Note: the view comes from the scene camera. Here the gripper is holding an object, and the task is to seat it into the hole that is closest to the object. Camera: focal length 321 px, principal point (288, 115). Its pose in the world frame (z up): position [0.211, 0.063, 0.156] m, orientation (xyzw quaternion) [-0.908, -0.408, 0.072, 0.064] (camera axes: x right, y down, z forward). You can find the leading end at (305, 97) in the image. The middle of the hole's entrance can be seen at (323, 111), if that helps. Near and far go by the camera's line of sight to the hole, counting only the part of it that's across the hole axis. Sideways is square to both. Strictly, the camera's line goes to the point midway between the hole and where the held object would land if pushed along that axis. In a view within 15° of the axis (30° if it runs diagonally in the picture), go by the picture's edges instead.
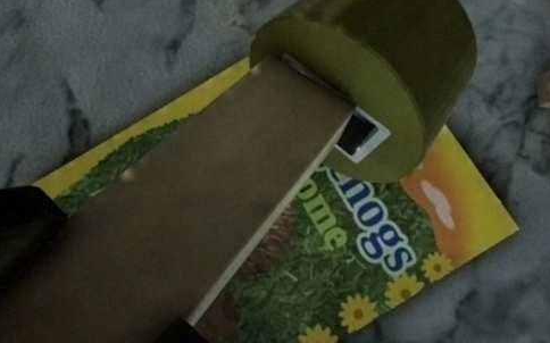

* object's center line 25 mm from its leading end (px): (242, 167)
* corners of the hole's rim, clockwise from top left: (290, 59), (379, 128), (351, 156), (278, 97)
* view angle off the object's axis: 52°
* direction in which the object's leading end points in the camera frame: [0.56, -0.62, 0.55]
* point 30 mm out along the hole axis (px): (242, 198)
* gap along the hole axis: 1.3 mm
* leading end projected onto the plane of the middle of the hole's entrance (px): (309, 94)
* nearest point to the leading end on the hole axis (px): (320, 114)
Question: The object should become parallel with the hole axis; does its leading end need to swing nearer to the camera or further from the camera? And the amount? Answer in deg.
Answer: 5° nearer
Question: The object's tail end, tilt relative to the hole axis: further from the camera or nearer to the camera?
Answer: nearer
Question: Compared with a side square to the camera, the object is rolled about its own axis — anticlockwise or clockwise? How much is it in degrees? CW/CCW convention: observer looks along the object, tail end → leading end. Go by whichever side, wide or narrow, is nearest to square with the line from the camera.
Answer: 16° anticlockwise
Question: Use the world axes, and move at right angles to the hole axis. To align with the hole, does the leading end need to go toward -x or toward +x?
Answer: +x
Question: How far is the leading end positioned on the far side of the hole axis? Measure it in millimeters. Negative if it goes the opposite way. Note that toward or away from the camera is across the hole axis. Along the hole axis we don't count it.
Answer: -0.9
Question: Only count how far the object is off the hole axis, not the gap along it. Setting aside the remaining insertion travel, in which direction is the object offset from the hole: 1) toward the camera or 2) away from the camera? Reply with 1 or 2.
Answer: 1
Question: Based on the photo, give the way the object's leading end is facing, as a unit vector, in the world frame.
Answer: [-0.18, 0.86, -0.48]
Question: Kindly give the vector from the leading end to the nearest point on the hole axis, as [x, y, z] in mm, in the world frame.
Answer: [5.4, 0.1, -1.6]
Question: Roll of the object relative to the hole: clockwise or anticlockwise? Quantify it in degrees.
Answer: 6° anticlockwise
